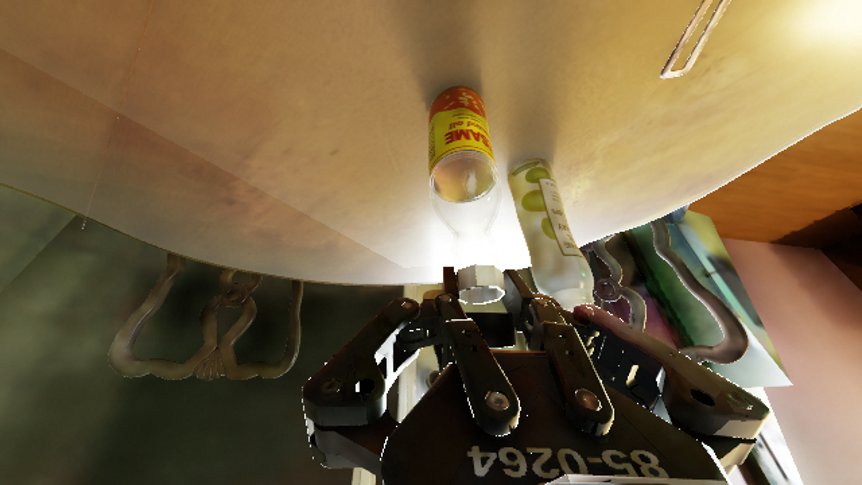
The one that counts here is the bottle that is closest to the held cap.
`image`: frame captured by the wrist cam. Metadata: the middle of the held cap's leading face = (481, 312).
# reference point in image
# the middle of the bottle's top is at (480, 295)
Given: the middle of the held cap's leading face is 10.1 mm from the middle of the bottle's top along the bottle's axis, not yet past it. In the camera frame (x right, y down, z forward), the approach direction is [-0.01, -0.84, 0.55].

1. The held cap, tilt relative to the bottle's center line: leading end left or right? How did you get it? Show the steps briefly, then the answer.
Leading end at (481, 312)
10 mm back along its center line: (482, 330)
If it were straight, that would be at (484, 329)
The difference has a component of 1.6 px left
At about 1.79 px/mm, that's 1.6 / 1.79 = 0.9 mm
Its tail end leans asin(0.9 / 10) = 5° that way, so its leading end points right
Answer: Right
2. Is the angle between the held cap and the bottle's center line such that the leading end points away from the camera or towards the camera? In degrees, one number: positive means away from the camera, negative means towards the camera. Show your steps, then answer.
If it were straight, the held cap would be seen about 72° from end-on
It's seen about 90° from end-on
Its tail end leans 90 - 72 = 18° away from the camera, so its leading end points towards the camera
Answer: -18
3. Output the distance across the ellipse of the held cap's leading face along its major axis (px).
61
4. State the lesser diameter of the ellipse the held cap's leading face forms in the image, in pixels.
0
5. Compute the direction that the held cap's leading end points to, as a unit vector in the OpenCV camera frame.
[0.01, -0.96, 0.26]
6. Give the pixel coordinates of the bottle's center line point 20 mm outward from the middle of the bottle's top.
(484, 329)
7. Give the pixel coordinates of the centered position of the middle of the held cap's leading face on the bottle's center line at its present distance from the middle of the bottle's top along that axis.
(482, 312)
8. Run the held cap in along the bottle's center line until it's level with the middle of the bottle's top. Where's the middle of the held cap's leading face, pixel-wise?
(479, 295)
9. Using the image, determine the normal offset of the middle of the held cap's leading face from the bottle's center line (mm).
0.3
